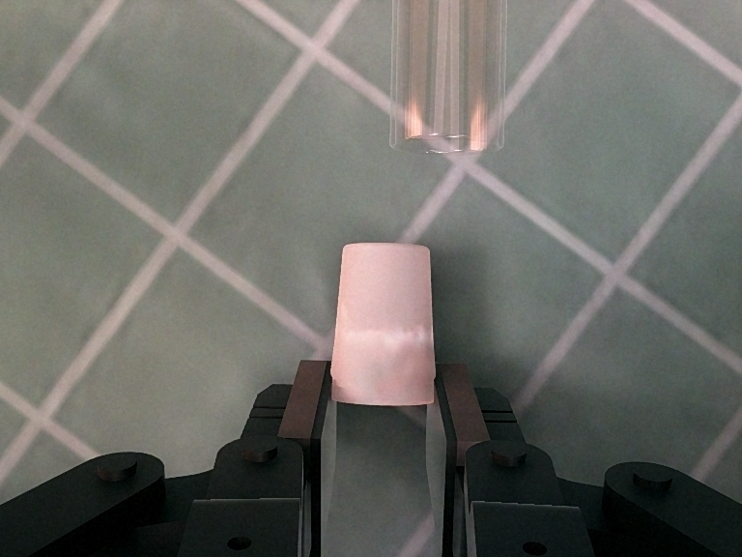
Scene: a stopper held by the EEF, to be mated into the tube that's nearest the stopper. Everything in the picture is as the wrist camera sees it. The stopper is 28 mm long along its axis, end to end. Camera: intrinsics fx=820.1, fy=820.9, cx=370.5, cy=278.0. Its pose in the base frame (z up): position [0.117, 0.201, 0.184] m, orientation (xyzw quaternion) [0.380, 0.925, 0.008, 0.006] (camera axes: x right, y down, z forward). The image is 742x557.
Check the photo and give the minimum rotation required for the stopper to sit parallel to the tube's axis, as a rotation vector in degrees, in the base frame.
[-3, 3, 0]
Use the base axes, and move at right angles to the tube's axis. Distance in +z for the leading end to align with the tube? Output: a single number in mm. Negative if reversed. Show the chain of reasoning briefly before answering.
Move right ≈ 10.3 mm, along [-0.70, 0.72, 0.05]
Move away from the camera ≈ -6.6 mm, along [-0.03, 0.03, -1.00]
z: 10.3 × 0.05 + -6.6 × -1.0 = 7.1 mm
=> 7.1
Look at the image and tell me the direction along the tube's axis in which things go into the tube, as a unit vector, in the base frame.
[-0.72, -0.70, 0.00]
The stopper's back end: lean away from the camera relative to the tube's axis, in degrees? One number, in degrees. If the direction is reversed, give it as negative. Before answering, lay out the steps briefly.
If it were straight, the stopper would be seen about 89° from end-on
It's seen about 85° from end-on
Its back end leans 89 - 85 = 4° towards the camera, so its leading end points away from the camera
=> -4
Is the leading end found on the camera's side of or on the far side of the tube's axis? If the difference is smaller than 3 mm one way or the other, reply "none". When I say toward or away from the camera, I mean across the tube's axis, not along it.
far side
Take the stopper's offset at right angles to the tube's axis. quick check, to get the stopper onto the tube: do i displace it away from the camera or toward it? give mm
toward the camera, 6.6 mm
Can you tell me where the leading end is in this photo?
(386, 246)
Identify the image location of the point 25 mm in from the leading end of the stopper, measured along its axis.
(382, 383)
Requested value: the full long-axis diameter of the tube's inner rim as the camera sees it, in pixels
104 px
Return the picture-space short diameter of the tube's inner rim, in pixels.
15 px
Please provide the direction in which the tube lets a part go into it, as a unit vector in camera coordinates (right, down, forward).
[0.02, -1.00, -0.02]
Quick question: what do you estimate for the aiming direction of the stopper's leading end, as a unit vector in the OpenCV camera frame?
[0.03, -1.00, 0.05]
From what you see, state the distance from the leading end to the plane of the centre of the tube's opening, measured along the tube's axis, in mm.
17.3 mm
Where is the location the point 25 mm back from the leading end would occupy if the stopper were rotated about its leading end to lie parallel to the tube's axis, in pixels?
(383, 382)
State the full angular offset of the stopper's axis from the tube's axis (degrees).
4°
